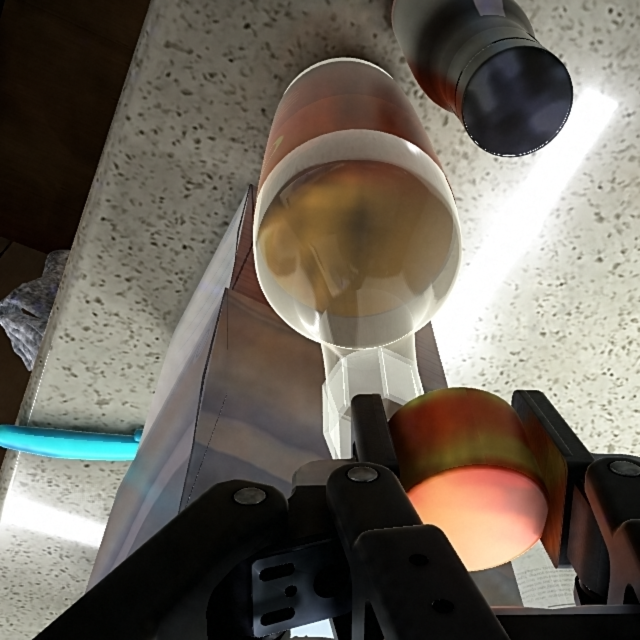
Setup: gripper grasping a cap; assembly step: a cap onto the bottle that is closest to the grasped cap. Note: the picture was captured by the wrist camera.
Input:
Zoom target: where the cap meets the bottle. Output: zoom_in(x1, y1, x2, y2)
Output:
zoom_in(250, 250, 640, 640)
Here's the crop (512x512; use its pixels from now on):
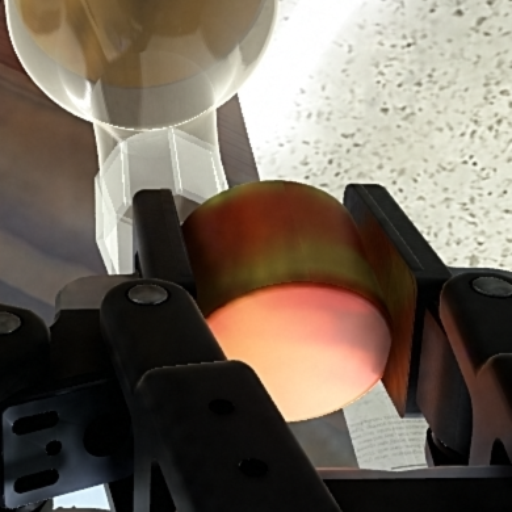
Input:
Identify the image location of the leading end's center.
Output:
(263,248)
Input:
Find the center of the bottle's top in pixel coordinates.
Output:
(169,246)
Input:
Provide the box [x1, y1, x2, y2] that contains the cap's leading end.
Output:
[170, 176, 357, 312]
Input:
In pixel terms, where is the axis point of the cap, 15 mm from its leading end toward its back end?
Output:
(279,318)
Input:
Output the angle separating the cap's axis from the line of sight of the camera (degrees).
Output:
45°
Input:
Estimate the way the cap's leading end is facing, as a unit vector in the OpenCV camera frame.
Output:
[-0.02, -0.57, 0.82]
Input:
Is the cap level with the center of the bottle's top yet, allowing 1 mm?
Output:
no
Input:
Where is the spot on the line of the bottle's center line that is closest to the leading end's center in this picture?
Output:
(173,279)
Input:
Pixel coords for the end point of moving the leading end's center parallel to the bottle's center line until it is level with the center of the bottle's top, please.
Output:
(255,215)
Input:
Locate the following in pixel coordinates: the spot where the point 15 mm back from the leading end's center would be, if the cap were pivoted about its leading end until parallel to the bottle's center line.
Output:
(279,313)
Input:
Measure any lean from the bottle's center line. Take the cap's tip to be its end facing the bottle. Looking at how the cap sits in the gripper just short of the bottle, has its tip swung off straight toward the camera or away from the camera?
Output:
Its tip has swung 4° toward the camera.
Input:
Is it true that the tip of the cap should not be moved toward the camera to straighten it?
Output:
Yes
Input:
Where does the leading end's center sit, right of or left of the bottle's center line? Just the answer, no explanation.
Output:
right
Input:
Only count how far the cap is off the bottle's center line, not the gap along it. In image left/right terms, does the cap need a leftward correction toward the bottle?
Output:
Yes
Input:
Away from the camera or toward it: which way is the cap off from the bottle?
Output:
toward
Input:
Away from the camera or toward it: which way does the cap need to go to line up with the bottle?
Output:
away
